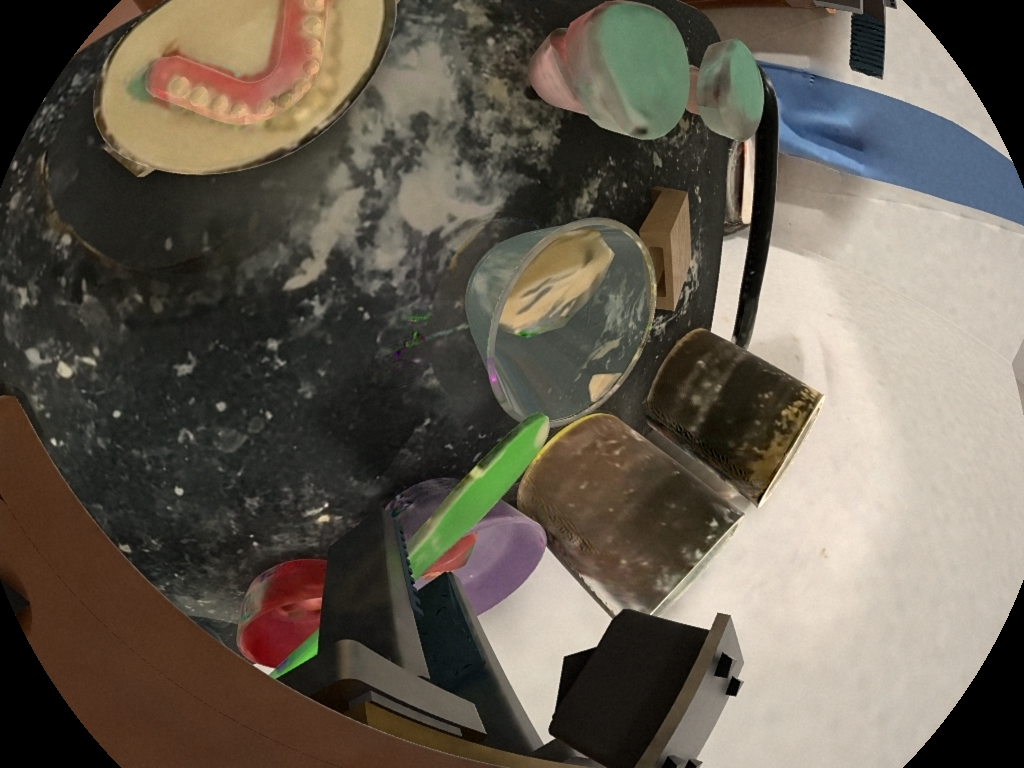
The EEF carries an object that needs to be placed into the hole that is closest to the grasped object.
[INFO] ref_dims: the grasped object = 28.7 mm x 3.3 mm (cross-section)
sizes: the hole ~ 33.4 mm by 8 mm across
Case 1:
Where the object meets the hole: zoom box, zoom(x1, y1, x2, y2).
zoom(250, 70, 830, 650)
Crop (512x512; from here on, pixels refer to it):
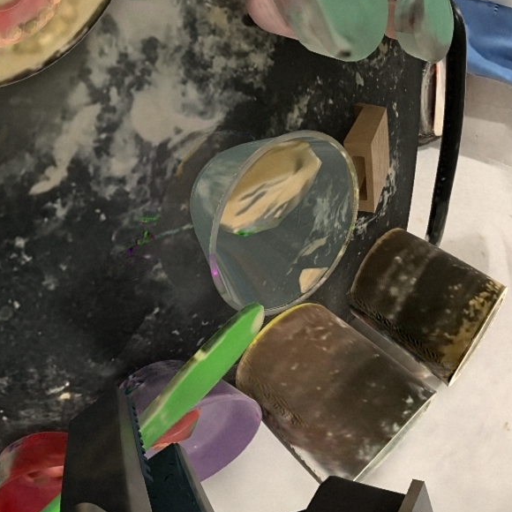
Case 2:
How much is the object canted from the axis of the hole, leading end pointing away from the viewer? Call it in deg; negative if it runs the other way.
+0.1
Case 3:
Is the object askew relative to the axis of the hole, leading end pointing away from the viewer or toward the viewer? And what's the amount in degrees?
Away, 0.1°
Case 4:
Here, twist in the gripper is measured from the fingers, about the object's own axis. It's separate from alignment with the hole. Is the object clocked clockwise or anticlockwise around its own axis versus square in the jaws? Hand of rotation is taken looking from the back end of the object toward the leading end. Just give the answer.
Clockwise
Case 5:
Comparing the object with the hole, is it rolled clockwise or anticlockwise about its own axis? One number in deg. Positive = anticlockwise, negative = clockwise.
-11.6
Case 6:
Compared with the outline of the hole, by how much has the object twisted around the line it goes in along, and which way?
Clockwise, 11.6°.
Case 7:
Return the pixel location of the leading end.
(262, 310)
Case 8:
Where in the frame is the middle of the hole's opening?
(360, 179)
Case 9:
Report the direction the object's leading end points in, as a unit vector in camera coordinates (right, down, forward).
[0.65, -0.62, 0.44]
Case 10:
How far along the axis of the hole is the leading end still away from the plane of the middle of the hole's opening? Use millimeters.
115.5 mm
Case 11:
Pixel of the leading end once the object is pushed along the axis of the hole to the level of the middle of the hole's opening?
(342, 167)
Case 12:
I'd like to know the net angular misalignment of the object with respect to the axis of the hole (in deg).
10.7°
